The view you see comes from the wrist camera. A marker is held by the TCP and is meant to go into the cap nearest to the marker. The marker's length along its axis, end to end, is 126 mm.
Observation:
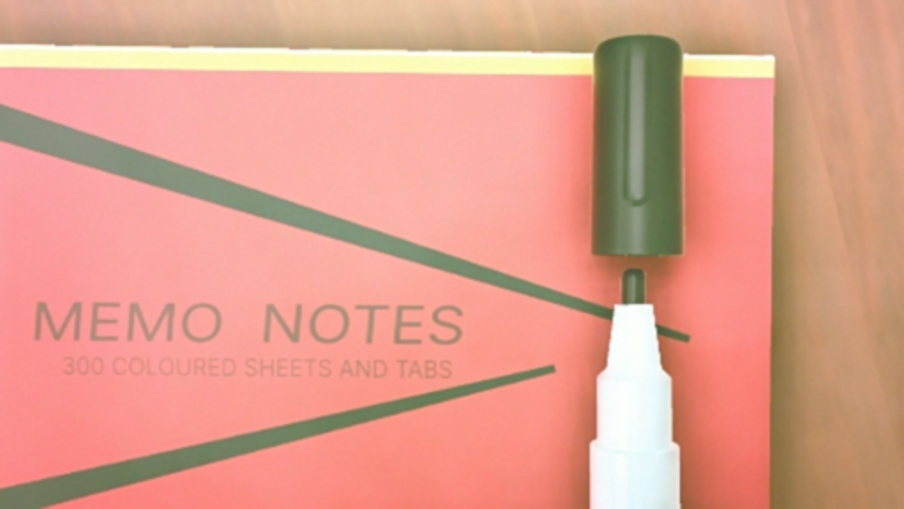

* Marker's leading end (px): (633,268)
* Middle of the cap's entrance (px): (636,255)
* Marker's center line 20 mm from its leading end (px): (633,389)
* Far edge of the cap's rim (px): (636,256)
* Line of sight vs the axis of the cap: 90 degrees
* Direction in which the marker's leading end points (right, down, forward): [0.00, -1.00, 0.01]
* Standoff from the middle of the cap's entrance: 2 mm
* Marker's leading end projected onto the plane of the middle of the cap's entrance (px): (633,255)
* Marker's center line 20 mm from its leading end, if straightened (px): (632,389)
